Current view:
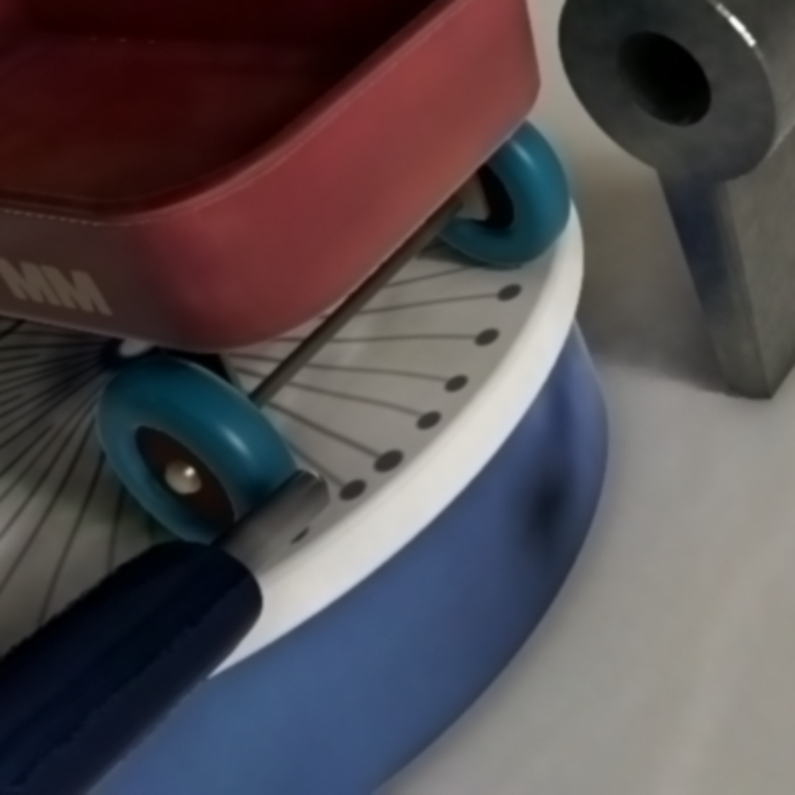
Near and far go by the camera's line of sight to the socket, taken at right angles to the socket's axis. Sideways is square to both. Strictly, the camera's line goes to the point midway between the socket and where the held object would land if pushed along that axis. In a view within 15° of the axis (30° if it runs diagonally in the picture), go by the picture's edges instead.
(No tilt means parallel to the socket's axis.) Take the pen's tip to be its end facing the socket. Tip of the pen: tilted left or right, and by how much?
Right by 6°
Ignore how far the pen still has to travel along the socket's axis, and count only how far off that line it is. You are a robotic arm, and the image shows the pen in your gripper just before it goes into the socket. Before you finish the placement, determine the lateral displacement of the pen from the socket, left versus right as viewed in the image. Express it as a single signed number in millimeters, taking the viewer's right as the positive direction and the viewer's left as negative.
+2.1 mm
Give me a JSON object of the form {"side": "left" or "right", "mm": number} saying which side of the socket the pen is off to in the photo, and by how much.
{"side": "right", "mm": 2.1}
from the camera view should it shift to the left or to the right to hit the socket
to the left
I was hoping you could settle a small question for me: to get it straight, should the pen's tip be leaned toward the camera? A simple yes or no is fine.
Yes
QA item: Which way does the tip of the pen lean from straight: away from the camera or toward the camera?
The tip leans 5° away from the camera.
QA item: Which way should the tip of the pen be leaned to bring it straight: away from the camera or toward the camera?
The tip should be leaned 5° toward the camera.
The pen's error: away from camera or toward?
Toward the camera.
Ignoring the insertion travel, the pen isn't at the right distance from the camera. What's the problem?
It's too close to the camera.
